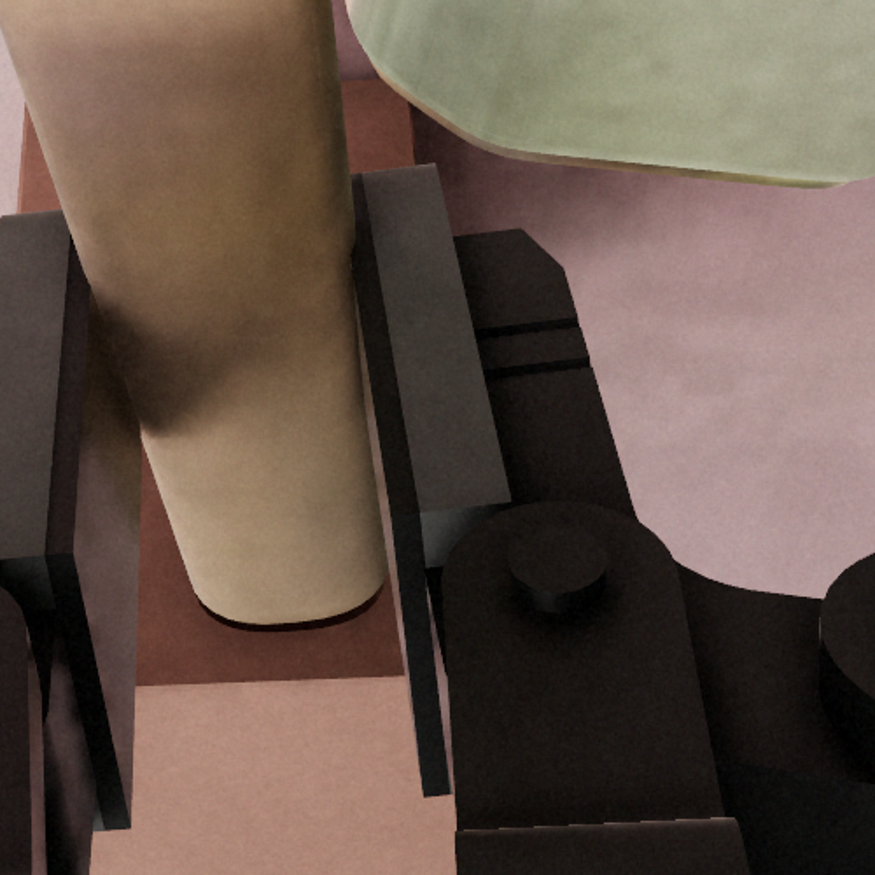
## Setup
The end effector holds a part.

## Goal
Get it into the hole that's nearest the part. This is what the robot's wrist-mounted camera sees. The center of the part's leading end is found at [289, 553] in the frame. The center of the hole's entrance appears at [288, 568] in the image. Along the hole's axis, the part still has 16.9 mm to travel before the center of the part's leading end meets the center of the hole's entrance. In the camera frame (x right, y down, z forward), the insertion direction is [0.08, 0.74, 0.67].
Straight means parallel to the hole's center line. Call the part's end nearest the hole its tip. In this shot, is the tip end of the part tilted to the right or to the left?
It's tilted to the right.
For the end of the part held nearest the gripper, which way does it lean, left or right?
left
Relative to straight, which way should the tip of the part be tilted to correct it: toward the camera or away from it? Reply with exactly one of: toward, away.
toward
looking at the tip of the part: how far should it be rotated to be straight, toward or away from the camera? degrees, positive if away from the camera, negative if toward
-17°
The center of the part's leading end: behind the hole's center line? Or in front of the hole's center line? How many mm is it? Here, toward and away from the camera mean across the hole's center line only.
10.7 mm in front
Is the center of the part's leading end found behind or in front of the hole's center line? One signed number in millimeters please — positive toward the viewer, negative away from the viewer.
10.7
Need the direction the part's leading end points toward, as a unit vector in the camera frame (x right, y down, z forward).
[0.12, 0.51, 0.85]
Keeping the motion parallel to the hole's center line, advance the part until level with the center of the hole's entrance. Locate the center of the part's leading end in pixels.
[297, 663]
